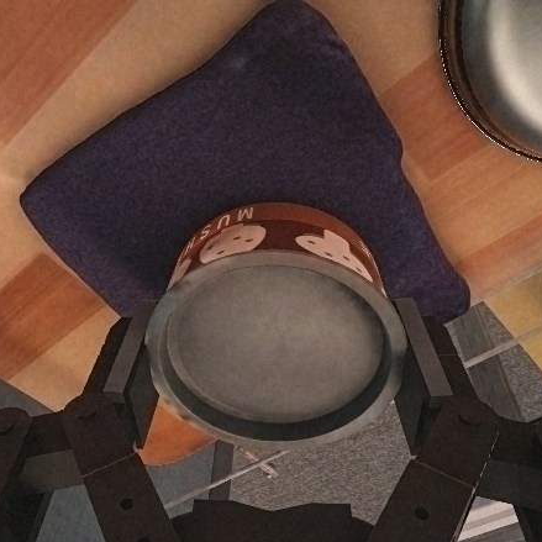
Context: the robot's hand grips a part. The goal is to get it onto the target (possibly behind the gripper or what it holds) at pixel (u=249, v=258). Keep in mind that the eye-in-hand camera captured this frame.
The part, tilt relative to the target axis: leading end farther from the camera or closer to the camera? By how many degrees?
Farther, 3.7°

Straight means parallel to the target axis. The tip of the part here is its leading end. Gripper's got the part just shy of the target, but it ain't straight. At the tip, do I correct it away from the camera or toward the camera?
Toward

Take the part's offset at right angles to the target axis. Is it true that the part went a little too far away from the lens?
Yes

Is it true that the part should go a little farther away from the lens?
No

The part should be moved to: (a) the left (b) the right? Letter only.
a

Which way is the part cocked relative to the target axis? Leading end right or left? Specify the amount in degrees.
Right, 0.8°

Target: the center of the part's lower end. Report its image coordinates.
(274, 294)

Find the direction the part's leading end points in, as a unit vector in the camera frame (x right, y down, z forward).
[0.10, -0.57, 0.81]

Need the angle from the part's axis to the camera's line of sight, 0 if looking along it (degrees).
35.0°

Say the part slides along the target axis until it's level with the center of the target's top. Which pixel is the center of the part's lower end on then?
(274, 283)

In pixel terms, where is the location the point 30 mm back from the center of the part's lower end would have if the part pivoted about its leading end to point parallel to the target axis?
(273, 366)
